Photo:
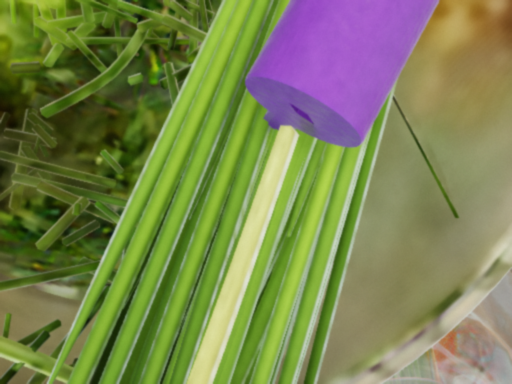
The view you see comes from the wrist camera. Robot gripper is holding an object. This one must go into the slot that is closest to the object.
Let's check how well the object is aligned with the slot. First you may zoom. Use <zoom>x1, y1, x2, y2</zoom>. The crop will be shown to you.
<zoom>100, 10, 390, 300</zoom>
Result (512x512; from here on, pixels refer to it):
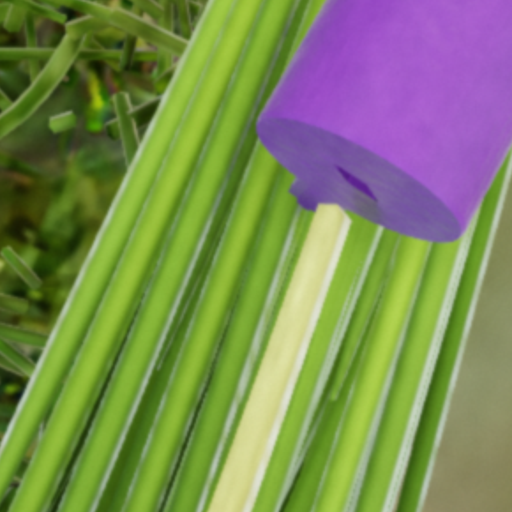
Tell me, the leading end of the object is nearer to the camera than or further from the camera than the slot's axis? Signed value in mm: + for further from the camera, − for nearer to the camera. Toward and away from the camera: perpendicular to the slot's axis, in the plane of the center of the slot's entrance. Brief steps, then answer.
Leading end at (338, 204), slot at (356, 183)
Gap along the axis ≈ 5.1 mm
Pushed straight in, it lands at (363, 159)
Its miss has a component of 24.0 px nearer to the camera
Scale that way ≈ 2.77 px/mm
Offset = 24.0 / 2.77 = 8.7 mm
=> -8.7
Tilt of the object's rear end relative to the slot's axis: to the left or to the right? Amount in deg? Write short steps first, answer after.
Leading end at (338, 204)
20 mm back along its center line: (263, 399)
If it were straight, that would be at (236, 386)
The difference has a component of 29.2 px to the right
At about 10.66 px/mm, that's 29.2 / 10.66 = 2.7 mm
Its rear end leans asin(2.7 / 20) = 8° that way, so its leading end points to the left
=> Right, 8°
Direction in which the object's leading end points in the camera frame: [0.36, -0.92, 0.13]
